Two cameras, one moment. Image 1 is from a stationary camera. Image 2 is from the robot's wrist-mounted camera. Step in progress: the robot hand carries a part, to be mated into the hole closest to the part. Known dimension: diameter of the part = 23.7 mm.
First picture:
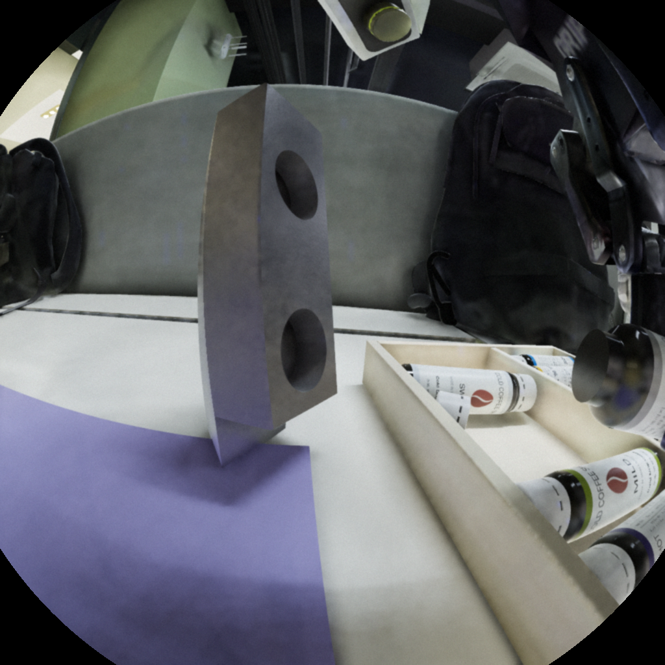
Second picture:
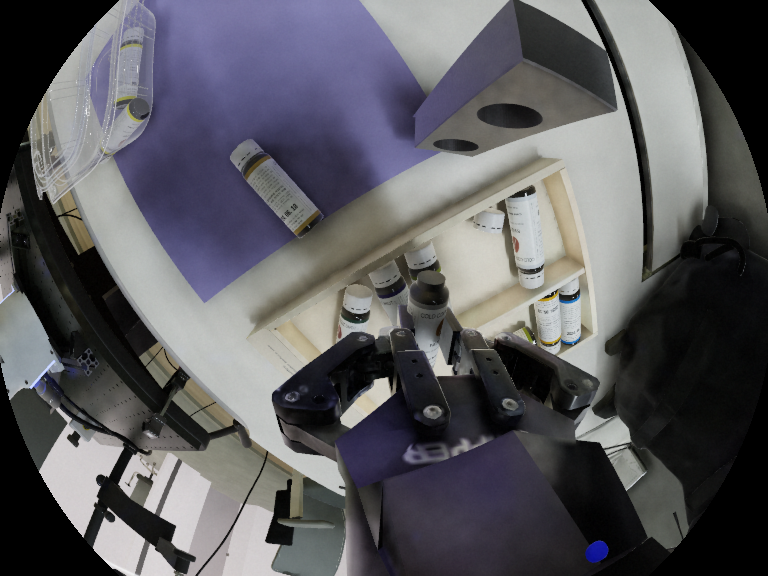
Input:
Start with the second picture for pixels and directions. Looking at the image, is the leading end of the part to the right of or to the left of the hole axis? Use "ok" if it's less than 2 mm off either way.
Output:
left

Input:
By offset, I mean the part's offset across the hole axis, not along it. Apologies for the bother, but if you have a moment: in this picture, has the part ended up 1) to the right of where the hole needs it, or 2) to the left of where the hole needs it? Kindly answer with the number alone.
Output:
2

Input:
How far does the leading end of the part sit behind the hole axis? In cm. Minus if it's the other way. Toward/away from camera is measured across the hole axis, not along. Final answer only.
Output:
0.13

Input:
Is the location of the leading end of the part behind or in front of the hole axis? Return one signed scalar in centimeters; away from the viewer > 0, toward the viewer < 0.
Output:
0.13

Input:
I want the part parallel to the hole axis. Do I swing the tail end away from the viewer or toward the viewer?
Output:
toward

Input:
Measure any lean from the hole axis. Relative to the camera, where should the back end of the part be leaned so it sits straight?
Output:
Toward the camera

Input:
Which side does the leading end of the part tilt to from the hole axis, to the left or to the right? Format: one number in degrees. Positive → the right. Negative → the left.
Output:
3
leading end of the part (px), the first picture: (588, 365)
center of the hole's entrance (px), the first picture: (306, 350)
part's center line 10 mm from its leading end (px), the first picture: (619, 375)
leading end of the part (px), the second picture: (431, 277)
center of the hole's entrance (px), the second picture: (455, 145)
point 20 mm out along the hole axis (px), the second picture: (454, 181)
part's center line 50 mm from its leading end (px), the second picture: (421, 342)
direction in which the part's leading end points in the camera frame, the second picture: [0.03, -0.85, -0.53]
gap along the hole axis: 7.34 cm
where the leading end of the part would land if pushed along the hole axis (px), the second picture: (440, 145)
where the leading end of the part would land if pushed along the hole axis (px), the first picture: (292, 368)
